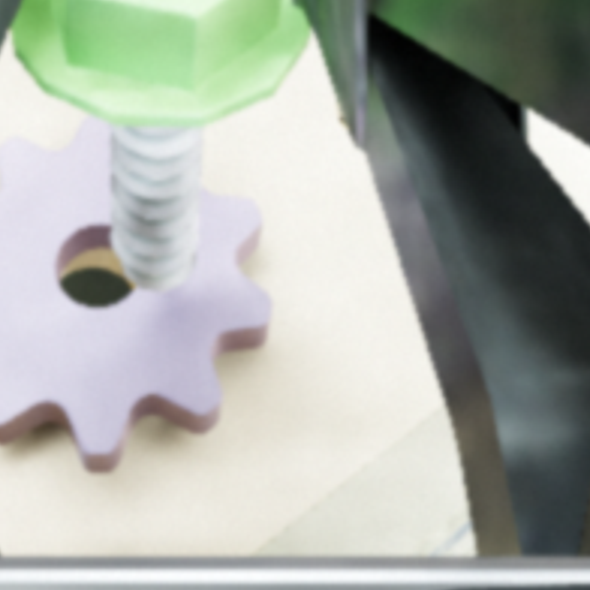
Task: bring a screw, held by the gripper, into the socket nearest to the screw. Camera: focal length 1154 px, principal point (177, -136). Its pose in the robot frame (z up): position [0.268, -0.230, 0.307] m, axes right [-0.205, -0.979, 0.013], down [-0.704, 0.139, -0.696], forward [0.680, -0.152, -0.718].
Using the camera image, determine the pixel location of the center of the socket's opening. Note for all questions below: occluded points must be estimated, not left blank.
(98, 264)
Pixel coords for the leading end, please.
(157, 257)
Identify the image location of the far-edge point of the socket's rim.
(97, 223)
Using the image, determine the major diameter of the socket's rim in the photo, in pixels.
87 px
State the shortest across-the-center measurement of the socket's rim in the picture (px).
82 px
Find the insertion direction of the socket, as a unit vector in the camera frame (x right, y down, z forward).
[-0.01, 0.70, 0.72]
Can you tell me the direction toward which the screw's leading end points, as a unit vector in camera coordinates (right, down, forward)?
[-0.03, 0.80, 0.60]
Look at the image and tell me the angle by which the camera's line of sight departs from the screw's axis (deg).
34.6 degrees
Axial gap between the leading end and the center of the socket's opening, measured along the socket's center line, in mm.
16.4 mm
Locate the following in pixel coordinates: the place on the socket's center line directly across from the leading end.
(94, 213)
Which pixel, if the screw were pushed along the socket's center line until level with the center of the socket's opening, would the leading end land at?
(157, 307)
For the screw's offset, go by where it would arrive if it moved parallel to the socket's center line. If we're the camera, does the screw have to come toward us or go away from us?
away from us
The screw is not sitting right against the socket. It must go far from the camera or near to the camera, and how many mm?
Far from the camera, by 7.3 mm.
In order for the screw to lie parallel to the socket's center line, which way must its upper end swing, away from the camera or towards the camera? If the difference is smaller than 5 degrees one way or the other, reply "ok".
towards
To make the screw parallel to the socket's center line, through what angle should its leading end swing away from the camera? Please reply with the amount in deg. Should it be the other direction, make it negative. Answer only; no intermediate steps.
9.2
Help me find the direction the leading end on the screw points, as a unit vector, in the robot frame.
[-0.15, 0.05, -0.99]
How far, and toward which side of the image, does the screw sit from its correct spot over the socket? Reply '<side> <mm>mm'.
right 8.6mm
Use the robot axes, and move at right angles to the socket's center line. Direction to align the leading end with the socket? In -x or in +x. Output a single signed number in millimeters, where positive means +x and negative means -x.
8.4
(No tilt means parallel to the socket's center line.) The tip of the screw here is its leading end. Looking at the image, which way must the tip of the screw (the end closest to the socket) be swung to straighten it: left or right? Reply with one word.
right
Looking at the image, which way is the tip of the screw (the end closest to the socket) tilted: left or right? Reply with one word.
left
